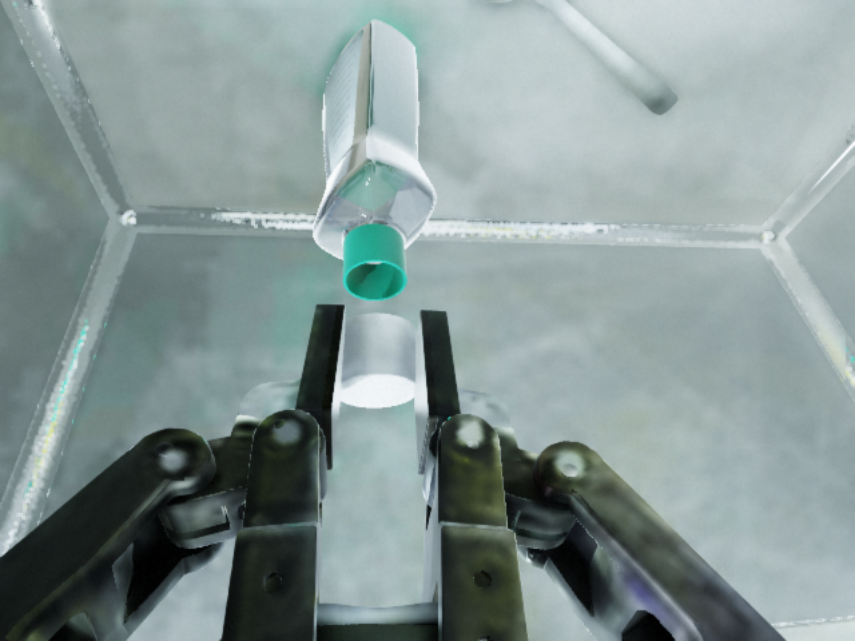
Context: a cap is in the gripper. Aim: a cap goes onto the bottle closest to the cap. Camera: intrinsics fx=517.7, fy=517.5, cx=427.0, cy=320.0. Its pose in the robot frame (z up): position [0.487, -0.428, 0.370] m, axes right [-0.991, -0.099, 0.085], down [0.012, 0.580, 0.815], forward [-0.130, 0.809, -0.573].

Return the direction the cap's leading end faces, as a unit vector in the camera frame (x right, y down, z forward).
[-0.06, -0.86, 0.51]
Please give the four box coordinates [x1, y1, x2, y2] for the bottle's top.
[343, 260, 406, 300]
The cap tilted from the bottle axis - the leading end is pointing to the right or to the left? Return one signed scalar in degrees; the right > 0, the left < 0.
1
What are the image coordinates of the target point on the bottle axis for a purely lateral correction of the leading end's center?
x=377, y=339
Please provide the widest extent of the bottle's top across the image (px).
63
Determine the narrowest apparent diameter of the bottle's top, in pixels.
41
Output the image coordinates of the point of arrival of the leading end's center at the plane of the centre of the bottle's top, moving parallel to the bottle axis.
x=373, y=275
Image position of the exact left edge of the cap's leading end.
x=334, y=335
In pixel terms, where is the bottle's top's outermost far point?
x=375, y=301
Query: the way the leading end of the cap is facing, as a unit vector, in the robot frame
[-0.01, -0.07, -1.00]
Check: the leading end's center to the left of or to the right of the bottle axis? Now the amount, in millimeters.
0 mm
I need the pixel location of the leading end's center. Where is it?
x=375, y=334
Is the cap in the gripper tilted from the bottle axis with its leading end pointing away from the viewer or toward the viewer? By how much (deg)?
4 degrees toward
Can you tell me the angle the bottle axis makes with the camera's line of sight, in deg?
50
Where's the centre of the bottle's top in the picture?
x=375, y=281
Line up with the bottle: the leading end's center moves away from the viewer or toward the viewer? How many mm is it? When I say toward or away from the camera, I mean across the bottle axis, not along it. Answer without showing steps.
3 mm away
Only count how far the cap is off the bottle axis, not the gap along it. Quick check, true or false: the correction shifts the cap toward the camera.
False
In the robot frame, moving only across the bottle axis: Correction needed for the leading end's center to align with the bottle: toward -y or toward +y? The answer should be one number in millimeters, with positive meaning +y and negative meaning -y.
3
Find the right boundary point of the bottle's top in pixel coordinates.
x=407, y=280
